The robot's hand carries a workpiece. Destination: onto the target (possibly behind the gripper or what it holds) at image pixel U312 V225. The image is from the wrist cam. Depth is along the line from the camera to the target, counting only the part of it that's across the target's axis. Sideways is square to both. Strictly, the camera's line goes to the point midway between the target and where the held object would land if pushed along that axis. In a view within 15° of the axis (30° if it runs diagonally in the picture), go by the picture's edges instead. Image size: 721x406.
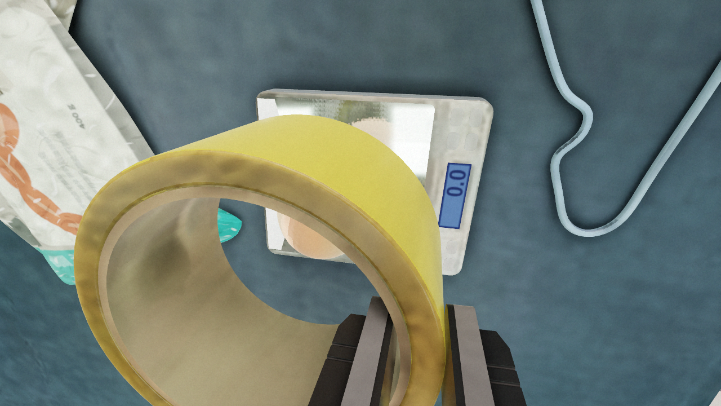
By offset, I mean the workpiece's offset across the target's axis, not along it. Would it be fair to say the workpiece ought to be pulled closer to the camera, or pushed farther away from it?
pushed
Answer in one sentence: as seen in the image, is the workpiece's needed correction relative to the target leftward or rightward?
Its needed correction is leftward.
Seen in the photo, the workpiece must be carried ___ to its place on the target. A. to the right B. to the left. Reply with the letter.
B
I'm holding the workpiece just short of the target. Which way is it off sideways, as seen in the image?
Right.
